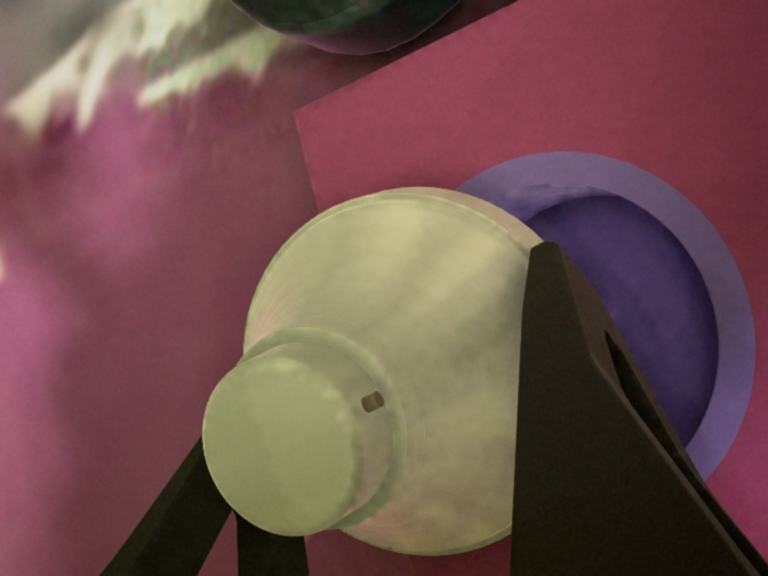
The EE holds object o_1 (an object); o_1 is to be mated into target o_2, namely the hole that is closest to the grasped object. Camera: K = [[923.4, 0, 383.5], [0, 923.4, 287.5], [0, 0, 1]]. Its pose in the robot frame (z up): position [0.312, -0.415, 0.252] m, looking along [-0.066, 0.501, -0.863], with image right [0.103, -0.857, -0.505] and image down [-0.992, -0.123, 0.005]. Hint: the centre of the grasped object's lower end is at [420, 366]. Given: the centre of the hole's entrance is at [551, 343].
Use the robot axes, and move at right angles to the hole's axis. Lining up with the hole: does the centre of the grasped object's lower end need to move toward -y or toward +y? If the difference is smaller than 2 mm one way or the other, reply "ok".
-y
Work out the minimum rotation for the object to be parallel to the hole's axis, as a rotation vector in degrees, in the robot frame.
[-8, 6, 0]
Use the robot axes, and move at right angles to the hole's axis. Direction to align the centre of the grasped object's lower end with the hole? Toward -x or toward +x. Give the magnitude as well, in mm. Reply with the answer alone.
4 mm +x
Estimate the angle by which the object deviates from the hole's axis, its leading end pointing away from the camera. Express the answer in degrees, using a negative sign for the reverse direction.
5
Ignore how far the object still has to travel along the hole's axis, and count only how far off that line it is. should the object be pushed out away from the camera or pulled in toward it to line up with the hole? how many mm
pulled in toward the camera, 12 mm
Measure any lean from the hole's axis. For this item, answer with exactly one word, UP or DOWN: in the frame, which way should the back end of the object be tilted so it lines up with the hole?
UP
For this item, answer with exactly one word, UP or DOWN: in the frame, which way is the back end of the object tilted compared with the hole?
DOWN
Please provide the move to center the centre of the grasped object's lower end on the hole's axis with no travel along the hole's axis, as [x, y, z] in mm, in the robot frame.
[3.8, -10.9, 0.0]
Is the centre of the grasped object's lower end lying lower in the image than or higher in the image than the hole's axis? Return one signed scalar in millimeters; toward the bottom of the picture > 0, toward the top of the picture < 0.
0
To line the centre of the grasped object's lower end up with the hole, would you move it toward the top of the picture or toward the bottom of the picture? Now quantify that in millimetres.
0 mm
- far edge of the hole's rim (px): [412, 366]
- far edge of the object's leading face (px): [270, 393]
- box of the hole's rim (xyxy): [410, 184, 717, 504]
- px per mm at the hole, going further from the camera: 5.1
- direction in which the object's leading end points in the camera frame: [0.40, -0.13, 0.91]
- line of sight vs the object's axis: 25°
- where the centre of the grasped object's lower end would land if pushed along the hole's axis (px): [495, 354]
